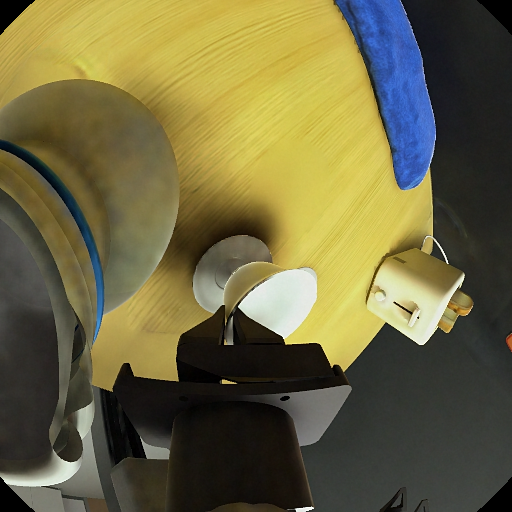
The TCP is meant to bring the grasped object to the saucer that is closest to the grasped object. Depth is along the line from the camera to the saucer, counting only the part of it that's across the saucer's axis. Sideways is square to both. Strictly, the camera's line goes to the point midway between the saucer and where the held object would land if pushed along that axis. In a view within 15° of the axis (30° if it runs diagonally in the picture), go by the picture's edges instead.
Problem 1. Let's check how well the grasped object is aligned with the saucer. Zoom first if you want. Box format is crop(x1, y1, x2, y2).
crop(160, 190, 300, 330)
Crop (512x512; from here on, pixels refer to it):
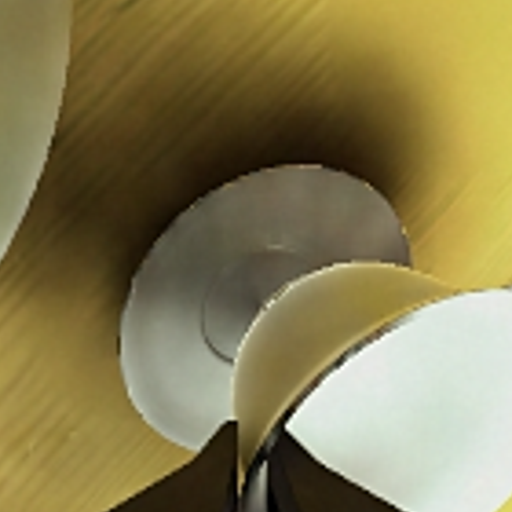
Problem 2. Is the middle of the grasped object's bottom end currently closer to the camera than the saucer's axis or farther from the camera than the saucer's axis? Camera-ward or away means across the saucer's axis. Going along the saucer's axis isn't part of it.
Closer
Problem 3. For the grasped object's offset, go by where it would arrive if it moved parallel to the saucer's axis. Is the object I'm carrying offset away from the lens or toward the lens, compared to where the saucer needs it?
It's offset toward the lens.
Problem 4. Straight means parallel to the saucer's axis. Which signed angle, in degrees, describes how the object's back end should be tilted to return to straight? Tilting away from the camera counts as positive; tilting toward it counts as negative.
-5°
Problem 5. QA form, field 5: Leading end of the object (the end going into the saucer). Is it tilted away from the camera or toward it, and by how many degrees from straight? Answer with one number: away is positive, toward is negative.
-5°
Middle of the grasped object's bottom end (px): (309, 329)
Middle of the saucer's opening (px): (278, 322)
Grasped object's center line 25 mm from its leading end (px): (358, 387)
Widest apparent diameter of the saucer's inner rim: 301 px
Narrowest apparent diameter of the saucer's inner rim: 236 px
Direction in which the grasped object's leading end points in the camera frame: [-0.50, -0.48, 0.72]
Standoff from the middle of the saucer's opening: 18.6 mm
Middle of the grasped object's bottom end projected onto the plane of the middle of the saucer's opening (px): (278, 297)
